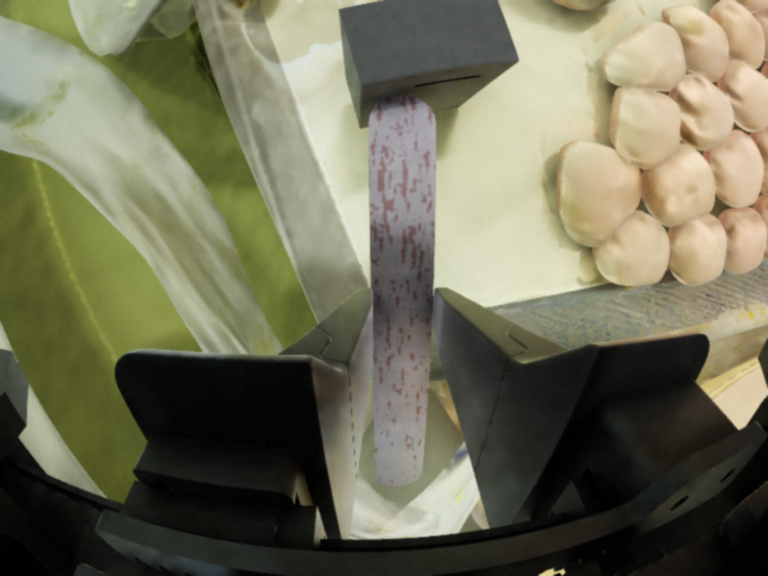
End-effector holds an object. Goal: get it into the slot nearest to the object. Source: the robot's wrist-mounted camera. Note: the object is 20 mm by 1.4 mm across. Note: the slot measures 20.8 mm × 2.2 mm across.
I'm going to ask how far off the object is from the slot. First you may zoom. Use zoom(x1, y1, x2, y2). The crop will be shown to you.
zoom(300, 50, 590, 340)
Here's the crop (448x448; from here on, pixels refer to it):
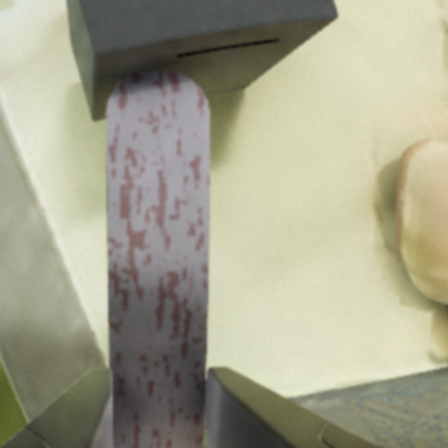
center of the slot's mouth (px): (229, 47)
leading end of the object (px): (158, 70)
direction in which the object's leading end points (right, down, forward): [-0.01, -0.95, -0.30]
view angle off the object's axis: 76 deg
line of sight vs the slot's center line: 76 deg
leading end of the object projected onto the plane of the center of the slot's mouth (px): (156, 65)
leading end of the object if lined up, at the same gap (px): (231, 52)

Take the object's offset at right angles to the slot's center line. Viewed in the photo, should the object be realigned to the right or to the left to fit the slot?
Right

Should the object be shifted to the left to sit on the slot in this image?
No

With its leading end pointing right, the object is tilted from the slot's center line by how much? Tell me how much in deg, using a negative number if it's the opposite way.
14

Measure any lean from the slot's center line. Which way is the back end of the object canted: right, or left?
It's canted left.
